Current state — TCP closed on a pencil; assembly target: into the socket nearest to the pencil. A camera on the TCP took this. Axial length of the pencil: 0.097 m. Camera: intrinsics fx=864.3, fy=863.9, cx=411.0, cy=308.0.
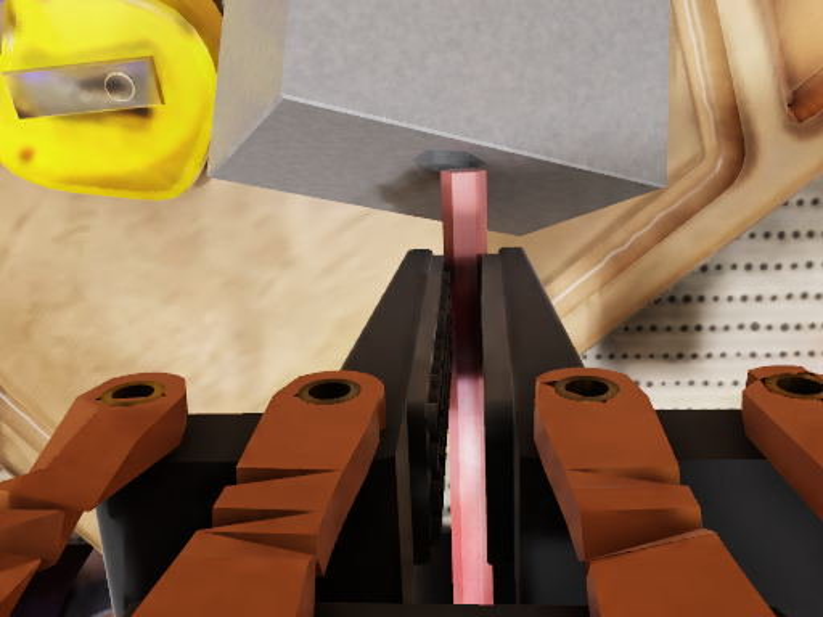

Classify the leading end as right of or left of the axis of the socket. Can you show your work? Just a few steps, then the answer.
Leading end at (463, 170), socket at (449, 161)
Gap along the axis ≈ 2.1 mm
Pushed straight in, it lands at (464, 158)
Its miss has a component of 14.8 px right
Scale that way ≈ 5.9 px/mm
Offset = 14.8 / 5.9 = 2.5 mm
Answer: right

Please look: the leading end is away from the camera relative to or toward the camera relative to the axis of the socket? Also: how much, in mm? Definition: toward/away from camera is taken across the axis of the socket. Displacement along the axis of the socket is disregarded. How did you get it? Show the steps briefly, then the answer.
Leading end at (463, 170), socket at (449, 161)
Gap along the axis ≈ 2.1 mm
Pushed straight in, it lands at (464, 158)
Its miss has a component of 3.7 px toward the camera
Scale that way ≈ 1.93 px/mm
Offset = 3.7 / 1.93 = 1.9 mm
Answer: toward, 1.9 mm

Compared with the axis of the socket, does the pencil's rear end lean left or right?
right

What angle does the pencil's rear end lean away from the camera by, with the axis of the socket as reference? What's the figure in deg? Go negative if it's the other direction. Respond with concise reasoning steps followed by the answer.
If it were straight, the pencil would be seen about 72° from end-on
It's seen about 96° from end-on
Its rear end leans 96 - 72 = 24° away from the camera, so its leading end points toward the camera
Answer: 24
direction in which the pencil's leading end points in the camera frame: [-0.04, -0.96, -0.27]
